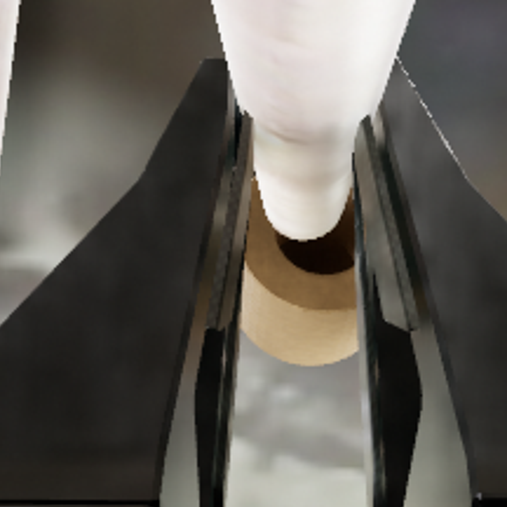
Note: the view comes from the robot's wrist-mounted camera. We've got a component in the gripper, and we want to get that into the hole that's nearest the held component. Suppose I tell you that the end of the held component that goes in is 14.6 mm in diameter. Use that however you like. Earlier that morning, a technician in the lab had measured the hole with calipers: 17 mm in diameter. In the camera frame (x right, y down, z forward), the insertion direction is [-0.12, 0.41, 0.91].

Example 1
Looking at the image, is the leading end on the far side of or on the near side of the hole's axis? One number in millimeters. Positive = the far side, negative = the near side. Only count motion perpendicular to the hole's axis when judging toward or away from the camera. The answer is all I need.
1.0
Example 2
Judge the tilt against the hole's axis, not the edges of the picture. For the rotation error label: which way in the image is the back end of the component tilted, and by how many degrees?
Left, 2°
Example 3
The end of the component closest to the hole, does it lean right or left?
It leans right.
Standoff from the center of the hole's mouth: 6.6 mm
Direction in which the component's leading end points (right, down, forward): [-0.05, 0.23, 0.97]
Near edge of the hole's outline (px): (314, 274)
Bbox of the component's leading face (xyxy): [264, 163, 344, 241]
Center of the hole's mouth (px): (323, 227)
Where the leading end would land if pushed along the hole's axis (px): (301, 217)
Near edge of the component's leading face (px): (296, 240)
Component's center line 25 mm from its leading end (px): (305, 165)
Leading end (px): (304, 202)
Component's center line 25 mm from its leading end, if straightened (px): (316, 136)
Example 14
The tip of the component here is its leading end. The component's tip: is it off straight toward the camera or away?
Away, by 11°.
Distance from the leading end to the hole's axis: 4.3 mm
